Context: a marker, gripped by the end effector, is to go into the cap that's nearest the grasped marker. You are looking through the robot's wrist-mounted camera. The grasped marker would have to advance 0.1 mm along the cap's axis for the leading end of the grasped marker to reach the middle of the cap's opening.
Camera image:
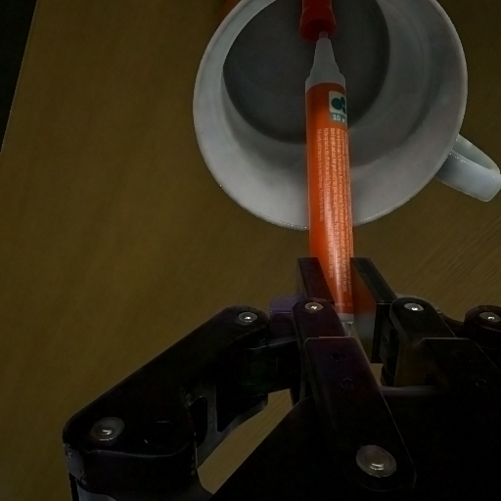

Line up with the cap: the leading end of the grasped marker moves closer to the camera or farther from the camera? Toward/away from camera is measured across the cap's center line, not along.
Closer
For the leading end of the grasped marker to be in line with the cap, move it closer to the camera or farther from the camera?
Closer
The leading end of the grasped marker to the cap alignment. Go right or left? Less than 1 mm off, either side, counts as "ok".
Left
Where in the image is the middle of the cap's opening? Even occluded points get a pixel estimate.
(317,30)
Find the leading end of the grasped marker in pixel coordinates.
(323,32)
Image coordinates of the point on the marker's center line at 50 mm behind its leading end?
(327,137)
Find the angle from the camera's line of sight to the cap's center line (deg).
50°
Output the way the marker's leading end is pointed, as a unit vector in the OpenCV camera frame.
[0.01, -0.97, 0.25]
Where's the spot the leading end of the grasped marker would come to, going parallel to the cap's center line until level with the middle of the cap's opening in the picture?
(323,32)
